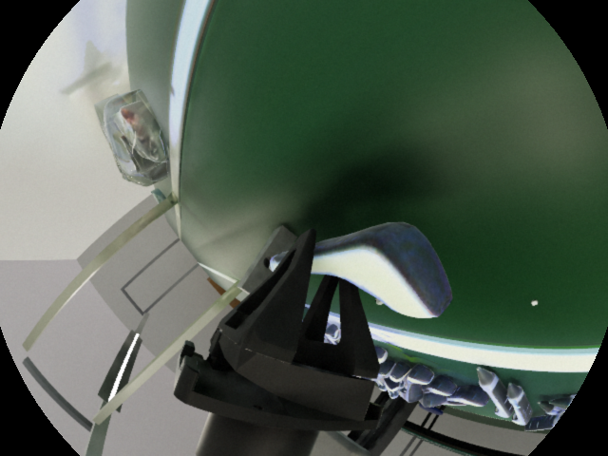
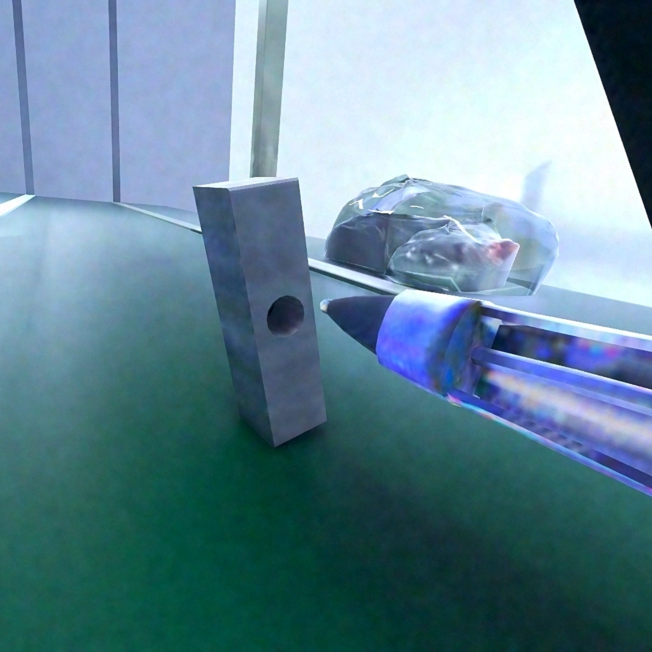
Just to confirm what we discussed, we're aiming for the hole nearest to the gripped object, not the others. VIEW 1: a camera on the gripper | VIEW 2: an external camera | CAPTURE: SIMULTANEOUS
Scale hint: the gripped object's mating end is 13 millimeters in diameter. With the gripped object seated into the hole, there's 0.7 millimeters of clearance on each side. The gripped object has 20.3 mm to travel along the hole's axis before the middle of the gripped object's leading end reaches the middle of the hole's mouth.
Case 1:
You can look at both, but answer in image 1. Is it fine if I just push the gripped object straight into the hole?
Not yet. Tilt the gripped object's back end 2.0 degrees farther from the camera, pivoting on its leading end. Move the gripped object 5.2 mm up in the image and 6.9 mm farther from the camera. Then push it straight in.
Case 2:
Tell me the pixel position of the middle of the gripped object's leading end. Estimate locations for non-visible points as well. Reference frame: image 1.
(270, 267)
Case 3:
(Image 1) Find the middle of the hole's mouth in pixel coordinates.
(269, 262)
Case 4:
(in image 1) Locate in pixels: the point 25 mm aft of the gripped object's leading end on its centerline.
(278, 265)
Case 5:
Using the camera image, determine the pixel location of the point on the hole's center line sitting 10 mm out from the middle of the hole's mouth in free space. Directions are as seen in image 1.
(272, 261)
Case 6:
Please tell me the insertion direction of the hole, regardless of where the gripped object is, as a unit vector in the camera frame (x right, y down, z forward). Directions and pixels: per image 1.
[-0.47, 0.19, 0.86]
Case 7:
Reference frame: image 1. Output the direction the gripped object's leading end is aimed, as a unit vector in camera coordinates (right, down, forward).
[-0.43, 0.20, 0.88]
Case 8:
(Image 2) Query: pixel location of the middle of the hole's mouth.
(286, 316)
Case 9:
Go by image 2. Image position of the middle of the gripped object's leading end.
(323, 304)
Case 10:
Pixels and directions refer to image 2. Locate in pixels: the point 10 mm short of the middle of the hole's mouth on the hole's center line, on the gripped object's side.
(302, 324)
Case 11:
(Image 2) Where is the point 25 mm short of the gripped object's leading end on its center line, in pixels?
(384, 324)
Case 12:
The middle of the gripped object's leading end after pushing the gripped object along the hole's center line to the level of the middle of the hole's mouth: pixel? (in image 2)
(286, 291)
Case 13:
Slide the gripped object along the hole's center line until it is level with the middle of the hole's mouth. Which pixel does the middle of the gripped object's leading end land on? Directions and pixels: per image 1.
(264, 267)
